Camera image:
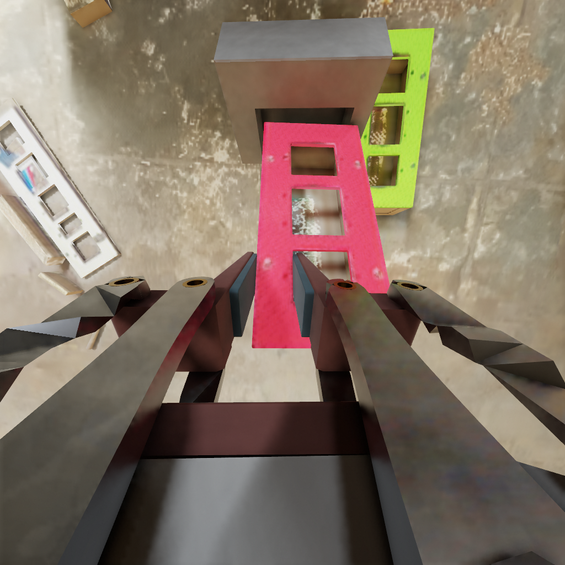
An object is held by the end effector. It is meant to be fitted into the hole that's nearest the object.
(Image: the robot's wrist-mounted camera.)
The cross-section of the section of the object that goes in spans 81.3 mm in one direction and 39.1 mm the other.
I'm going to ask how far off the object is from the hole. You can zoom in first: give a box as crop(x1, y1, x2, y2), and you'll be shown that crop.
crop(170, 70, 420, 320)
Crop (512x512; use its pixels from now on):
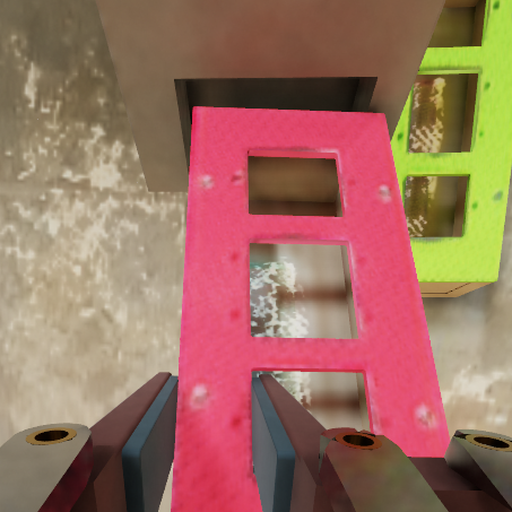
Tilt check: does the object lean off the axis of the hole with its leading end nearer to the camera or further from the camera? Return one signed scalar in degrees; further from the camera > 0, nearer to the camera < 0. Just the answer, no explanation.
+2
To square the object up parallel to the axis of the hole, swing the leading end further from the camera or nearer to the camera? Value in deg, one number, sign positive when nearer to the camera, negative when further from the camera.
+2
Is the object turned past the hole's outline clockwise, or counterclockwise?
clockwise
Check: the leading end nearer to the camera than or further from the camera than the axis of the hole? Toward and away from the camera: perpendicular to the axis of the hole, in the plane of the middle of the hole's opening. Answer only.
further
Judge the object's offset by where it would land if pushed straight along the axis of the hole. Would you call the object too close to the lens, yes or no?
No
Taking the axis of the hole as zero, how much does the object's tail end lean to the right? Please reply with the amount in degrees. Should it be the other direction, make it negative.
+2
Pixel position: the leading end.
[281, 159]
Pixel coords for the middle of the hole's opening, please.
[270, 133]
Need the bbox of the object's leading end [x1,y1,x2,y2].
[193, 106, 384, 201]
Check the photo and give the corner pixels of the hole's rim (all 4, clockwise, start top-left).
[173, 78], [378, 76], [347, 176], [188, 176]
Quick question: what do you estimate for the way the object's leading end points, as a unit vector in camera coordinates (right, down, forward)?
[0.00, -0.95, 0.30]
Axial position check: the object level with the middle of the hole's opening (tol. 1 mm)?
no
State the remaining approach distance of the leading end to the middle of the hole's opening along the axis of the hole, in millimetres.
7.5 mm
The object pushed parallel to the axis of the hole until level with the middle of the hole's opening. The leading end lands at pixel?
[281, 147]
